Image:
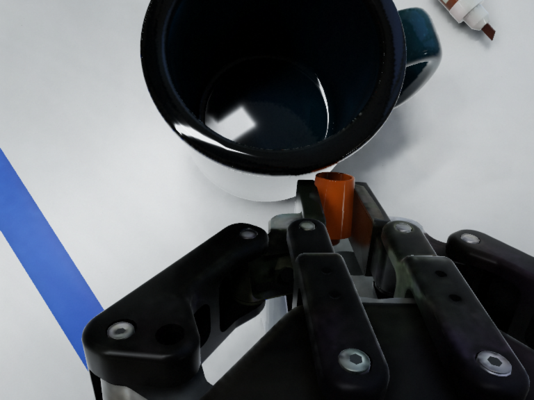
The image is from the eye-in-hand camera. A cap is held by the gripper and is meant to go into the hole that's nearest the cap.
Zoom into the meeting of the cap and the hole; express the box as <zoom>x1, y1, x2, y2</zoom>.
<zoom>240, 100, 430, 290</zoom>
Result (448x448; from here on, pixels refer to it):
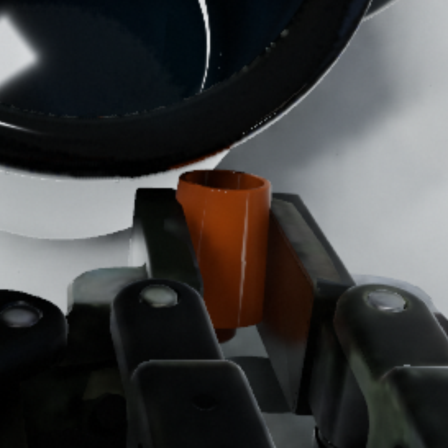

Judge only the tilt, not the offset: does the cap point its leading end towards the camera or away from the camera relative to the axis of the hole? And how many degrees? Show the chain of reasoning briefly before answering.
If it were straight, the cap would be seen about 66° from end-on
It's seen about 68° from end-on
Its rear end leans 68 - 66 = 2° away from the camera, so its leading end points towards the camera
Final answer: Towards, 2°

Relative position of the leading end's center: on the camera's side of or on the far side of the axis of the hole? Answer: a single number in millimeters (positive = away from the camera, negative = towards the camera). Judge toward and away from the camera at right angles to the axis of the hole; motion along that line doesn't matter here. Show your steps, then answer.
Leading end at (209, 336), hole at (260, 382)
Gap along the axis ≈ 6.6 mm
Pushed straight in, it lands at (206, 370)
Its miss has a component of 6.1 px away from the camera
Scale that way ≈ 2.49 px/mm
Offset = 6.1 / 2.49 = 2.4 mm
Final answer: 2.4

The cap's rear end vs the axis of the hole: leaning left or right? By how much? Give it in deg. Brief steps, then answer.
Leading end at (209, 336)
20 mm back along its center line: (219, 228)
If it were straight, that would be at (217, 228)
The difference has a component of 2.3 px right
At about 5.98 px/mm, that's 2.3 / 5.98 = 0.4 mm
Its rear end leans asin(0.4 / 20) = 1° that way, so its leading end points left
Final answer: Right, 1°

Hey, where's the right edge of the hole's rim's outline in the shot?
(324, 390)

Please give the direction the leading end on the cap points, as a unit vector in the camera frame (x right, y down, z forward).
[-0.05, 0.95, 0.30]

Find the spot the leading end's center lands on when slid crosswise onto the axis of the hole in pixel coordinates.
(263, 348)
